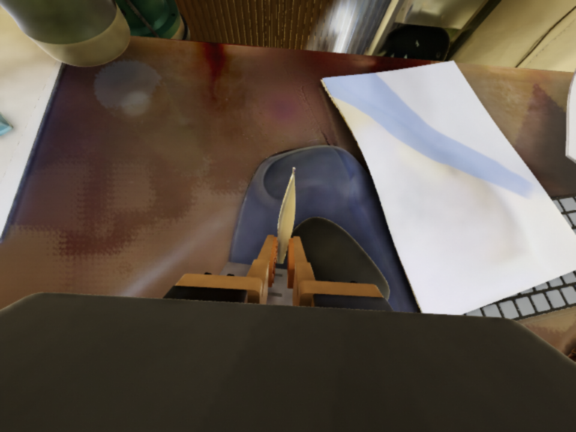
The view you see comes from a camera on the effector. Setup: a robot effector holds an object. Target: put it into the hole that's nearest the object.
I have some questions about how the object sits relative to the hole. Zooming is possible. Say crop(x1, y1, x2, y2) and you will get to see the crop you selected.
crop(240, 190, 340, 290)
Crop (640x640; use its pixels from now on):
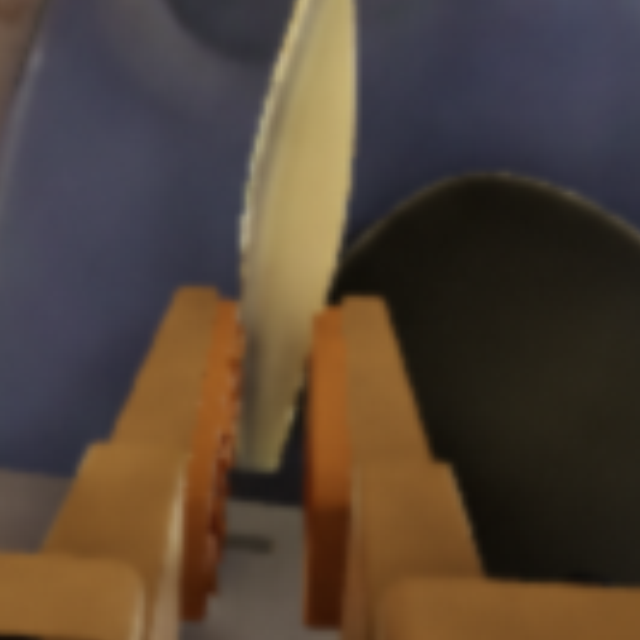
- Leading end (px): (257, 466)
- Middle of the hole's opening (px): (238, 542)
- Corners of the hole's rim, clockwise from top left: (201, 529), (276, 539), (275, 554), (198, 544)
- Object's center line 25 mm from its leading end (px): (284, 285)
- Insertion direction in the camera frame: [-0.15, 0.96, 0.22]
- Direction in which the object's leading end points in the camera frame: [-0.13, 0.86, 0.49]
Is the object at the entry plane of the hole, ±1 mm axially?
No
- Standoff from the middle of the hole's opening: 10 mm
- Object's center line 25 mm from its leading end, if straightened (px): (289, 255)
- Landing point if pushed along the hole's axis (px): (245, 542)
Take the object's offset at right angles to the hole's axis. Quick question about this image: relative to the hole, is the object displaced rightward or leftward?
It's displaced rightward.
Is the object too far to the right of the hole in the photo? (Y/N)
Y
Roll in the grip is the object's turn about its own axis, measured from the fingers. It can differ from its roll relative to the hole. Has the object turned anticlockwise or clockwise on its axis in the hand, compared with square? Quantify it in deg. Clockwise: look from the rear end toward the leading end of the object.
Hard to tell from this view: probably between 20° clockwise and 12° anticlockwise. I'd look again from closer, or from another side.
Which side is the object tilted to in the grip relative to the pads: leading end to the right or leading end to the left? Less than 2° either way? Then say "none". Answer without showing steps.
Left
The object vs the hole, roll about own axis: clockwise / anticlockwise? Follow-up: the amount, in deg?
Can't tell exactly from this view: somewhere between 2° clockwise and 30° anticlockwise. I'd look again from closer, or from another side.
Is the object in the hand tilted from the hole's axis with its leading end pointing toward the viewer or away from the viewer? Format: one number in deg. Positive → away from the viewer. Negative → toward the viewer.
+17
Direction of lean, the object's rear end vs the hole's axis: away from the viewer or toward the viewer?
Toward
